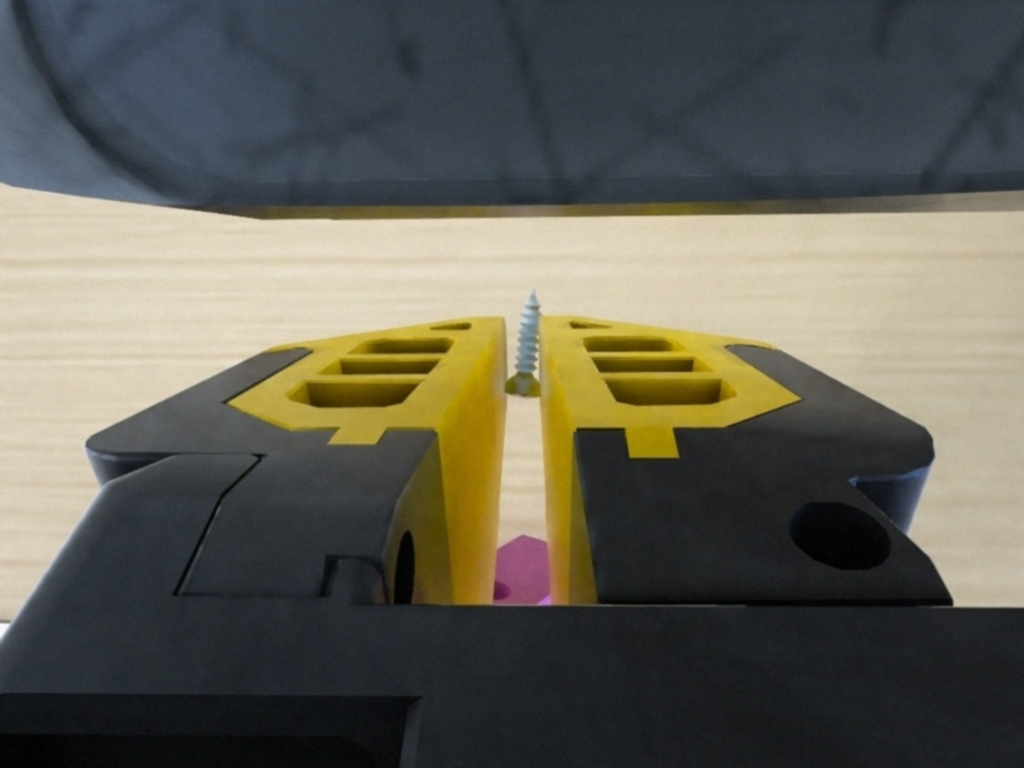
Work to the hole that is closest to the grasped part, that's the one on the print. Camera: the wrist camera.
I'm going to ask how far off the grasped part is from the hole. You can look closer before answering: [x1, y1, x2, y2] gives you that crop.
[280, 270, 760, 750]
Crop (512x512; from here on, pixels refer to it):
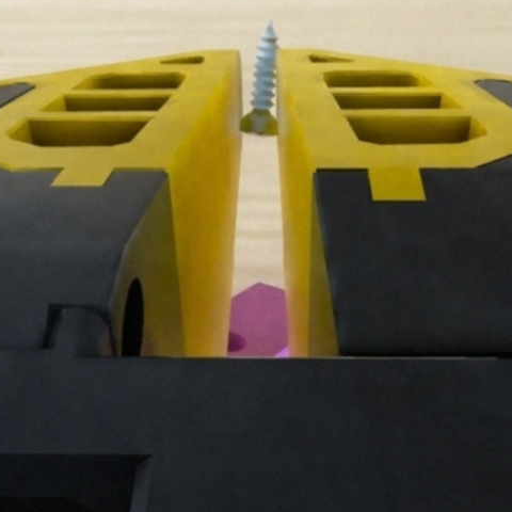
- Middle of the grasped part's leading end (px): (258, 134)
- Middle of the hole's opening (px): (222, 340)
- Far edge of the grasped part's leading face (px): (258, 129)
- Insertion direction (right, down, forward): [-0.12, 0.98, 0.17]
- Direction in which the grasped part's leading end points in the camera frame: [-0.11, 0.98, 0.17]
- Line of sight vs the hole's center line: 66 degrees
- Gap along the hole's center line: 33.8 mm
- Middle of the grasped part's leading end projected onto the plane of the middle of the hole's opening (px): (230, 355)
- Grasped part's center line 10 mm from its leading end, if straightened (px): (267, 64)
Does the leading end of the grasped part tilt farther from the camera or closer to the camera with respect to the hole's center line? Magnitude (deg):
0 degrees
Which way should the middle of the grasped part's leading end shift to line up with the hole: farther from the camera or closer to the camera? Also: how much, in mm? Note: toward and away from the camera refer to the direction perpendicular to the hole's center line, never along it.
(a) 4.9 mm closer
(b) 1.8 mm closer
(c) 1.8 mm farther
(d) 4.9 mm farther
d
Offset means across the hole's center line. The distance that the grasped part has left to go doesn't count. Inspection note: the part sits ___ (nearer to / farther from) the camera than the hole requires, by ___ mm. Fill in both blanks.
Nearer to, 4.9 mm
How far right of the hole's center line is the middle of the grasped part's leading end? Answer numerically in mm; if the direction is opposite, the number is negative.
1.6
